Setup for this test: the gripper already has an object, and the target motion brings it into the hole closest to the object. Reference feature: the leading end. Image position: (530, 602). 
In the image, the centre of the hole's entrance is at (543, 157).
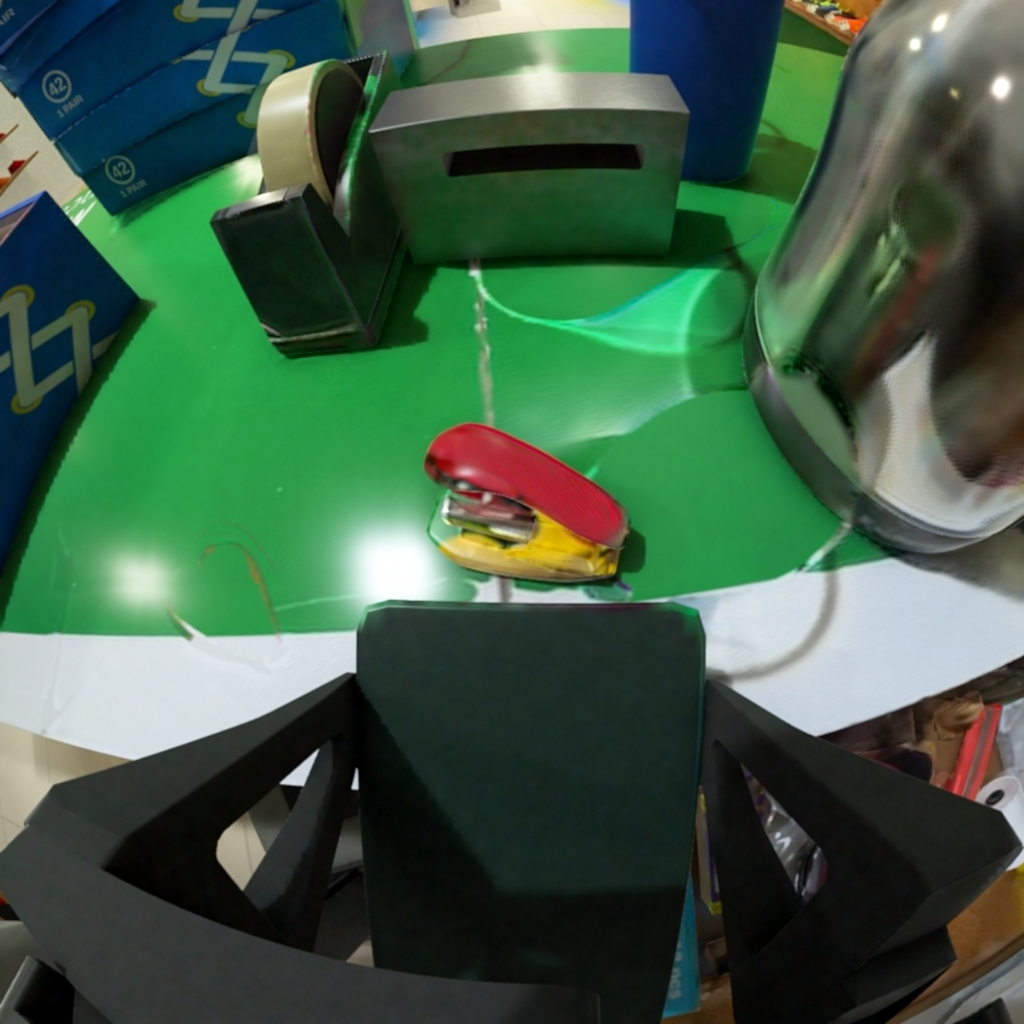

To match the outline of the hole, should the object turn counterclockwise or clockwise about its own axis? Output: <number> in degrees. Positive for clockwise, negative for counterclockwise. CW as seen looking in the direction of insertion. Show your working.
Across its leading end, its midline runs from (374, 598) to (688, 601)
Matched to the hole, that would run from (377, 598) to (690, 600)
So it's rolled about 3° clockwise
=> -3

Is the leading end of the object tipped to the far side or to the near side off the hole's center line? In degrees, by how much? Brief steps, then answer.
If it were straight, the object would be seen about 80° from end-on
It's seen about 90° from end-on
Its rear end leans 90 - 80 = 10° to the far side, so its leading end points to the near side
=> Near side, 10 deg

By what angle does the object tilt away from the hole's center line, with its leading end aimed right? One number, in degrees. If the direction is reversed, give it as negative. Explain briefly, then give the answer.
Leading end at (530, 602)
50 mm back along its center line: (526, 811)
If it were straight, that would be at (523, 823)
The difference has a component of 2.6 px right
At about 4.46 px/mm, that's 2.6 / 4.46 = 0.6 mm
Its rear end leans asin(0.6 / 50) = 1° that way, so its leading end points left
=> -1
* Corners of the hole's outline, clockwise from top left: (440, 153), (645, 144), (643, 170), (446, 177)
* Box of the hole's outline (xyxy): [440, 144, 645, 177]
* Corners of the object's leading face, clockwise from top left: (368, 597), (694, 600), (683, 601), (380, 598)
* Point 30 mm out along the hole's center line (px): (544, 194)
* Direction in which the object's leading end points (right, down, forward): [0.01, -0.98, 0.18]
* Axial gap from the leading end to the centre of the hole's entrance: 177.5 mm
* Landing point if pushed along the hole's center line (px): (536, 157)
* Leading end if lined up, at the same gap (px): (543, 602)
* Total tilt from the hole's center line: 9 deg
